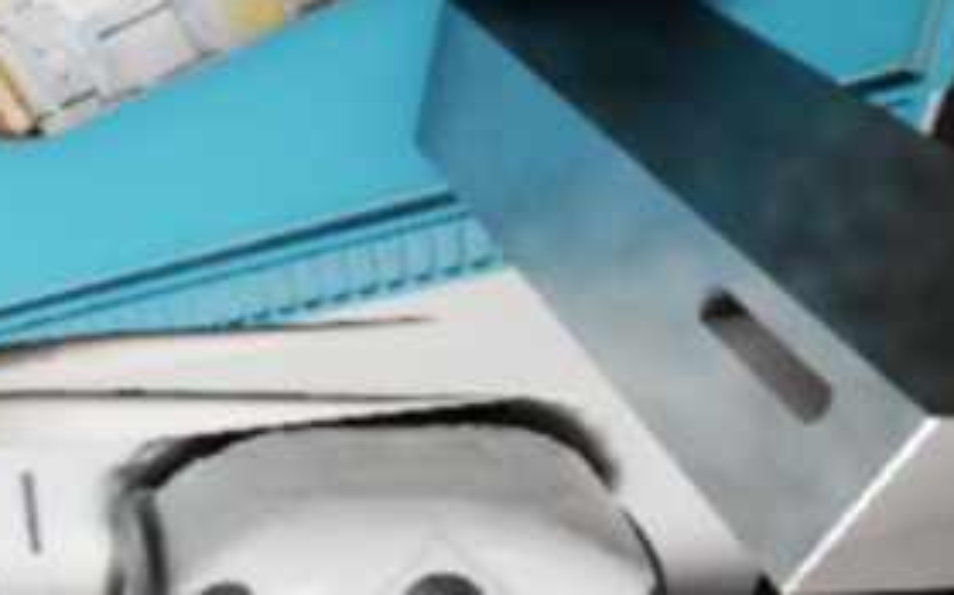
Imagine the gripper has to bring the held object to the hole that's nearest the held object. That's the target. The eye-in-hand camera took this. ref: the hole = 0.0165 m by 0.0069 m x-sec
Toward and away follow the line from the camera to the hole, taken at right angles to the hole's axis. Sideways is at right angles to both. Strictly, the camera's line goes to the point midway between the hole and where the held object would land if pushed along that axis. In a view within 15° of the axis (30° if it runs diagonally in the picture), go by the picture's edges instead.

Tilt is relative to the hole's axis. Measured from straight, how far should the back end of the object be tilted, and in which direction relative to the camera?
2°, away from the camera
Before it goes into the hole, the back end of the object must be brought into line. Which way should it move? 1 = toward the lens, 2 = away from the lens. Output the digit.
2
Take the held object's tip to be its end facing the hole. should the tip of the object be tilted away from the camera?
no
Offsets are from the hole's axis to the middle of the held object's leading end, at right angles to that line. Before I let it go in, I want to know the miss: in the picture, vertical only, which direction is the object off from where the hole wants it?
Up
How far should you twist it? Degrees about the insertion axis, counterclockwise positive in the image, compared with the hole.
-9
